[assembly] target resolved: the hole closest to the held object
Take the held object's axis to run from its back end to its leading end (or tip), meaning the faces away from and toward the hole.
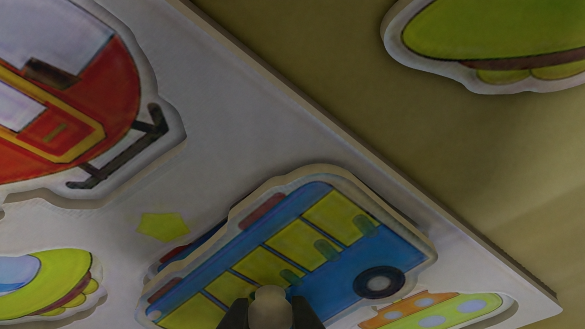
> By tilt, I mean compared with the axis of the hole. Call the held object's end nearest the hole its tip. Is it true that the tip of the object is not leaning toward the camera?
Yes
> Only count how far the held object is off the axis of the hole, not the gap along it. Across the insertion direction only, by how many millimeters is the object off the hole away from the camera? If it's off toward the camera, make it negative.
-2.6 mm
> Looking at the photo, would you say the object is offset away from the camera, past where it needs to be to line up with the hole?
No
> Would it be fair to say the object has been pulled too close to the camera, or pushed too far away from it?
pulled
